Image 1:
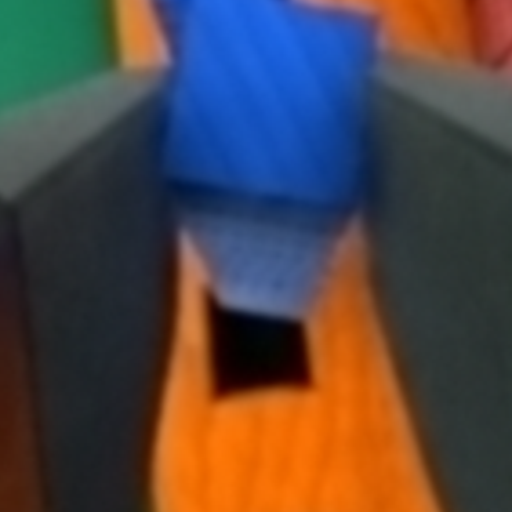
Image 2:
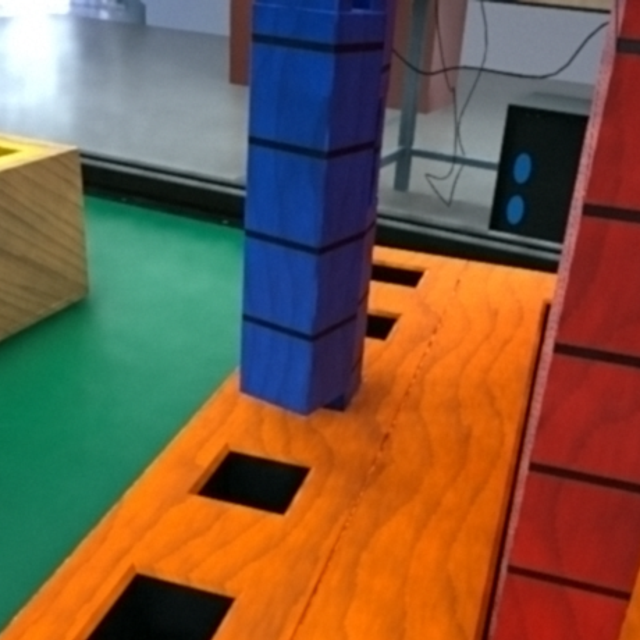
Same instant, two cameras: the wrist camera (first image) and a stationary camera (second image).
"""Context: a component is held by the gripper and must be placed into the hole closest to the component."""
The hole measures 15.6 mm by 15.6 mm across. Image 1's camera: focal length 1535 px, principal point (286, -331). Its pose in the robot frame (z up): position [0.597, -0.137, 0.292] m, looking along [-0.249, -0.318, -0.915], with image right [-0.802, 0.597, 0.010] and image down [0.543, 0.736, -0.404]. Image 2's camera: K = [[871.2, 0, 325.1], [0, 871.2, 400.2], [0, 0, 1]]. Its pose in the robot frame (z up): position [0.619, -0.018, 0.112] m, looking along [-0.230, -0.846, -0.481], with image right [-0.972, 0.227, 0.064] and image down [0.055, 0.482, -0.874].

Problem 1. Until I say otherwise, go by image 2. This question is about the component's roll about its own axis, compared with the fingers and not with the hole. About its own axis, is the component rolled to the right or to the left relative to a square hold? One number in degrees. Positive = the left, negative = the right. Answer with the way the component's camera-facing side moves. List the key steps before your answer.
Across its leading end, its midline runs from (262, 379) to (329, 403)
Square in the fingers, that would run from (257, 382) to (333, 400)
So it's rolled about 13° to the left
So: 13
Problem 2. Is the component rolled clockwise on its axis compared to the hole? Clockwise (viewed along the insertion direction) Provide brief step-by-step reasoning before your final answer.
Across its leading end, its midline runs from (262, 379) to (329, 403)
Matched to the hole, that would run from (256, 383) to (334, 399)
So it's rolled about 16° clockwise
So: Yes
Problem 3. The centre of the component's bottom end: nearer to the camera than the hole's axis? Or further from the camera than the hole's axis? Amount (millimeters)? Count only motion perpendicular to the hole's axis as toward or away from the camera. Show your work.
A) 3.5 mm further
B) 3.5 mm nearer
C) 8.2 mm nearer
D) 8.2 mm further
Leading end at (295, 391), hole at (255, 476)
Gap along the axis ≈ 12.5 mm
Pushed straight in, it lands at (291, 452)
Its miss has a component of 25.6 px further from the camera
Scale that way ≈ 3.14 px/mm
Offset = 25.6 / 3.14 = 8.2 mm
So: D
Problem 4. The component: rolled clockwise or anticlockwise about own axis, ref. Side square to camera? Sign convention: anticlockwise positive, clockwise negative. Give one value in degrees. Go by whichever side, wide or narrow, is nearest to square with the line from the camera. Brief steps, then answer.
Across its leading end, its midline runs from (262, 379) to (329, 403)
Square to the camera, that would run from (254, 388) to (335, 394)
So it's rolled about 33° clockwise
So: -33
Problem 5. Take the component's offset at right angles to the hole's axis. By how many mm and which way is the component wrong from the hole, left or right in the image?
6.2 mm right
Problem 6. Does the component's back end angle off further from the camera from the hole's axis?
Yes
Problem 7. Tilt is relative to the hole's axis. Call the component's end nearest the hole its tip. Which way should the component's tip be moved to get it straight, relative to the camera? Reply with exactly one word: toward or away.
away
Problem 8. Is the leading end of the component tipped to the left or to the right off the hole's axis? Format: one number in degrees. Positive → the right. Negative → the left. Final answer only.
-1
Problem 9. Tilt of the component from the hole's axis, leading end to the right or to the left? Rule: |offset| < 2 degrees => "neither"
neither
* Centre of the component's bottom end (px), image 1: (272, 264)
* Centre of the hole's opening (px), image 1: (258, 336)
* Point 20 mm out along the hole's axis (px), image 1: (257, 335)
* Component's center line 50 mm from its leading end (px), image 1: (271, 229)
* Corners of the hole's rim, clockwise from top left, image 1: (201, 287), (303, 273), (316, 385), (212, 400)
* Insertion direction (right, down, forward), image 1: [-0.01, 0.40, 0.91]
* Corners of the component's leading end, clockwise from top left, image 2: (237, 393), (285, 367), (350, 389), (306, 418)
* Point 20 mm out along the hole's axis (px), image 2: (258, 372)
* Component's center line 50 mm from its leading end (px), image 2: (315, 85)
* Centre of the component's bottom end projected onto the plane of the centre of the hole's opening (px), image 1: (272, 268)
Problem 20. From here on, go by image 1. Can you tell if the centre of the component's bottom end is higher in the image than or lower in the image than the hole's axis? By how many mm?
Higher, 10.0 mm
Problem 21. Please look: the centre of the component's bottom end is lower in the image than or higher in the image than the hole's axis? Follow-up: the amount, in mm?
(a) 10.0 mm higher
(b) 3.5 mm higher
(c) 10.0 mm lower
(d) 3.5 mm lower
a
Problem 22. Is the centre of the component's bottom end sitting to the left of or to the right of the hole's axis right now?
Right
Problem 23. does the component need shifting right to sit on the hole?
no
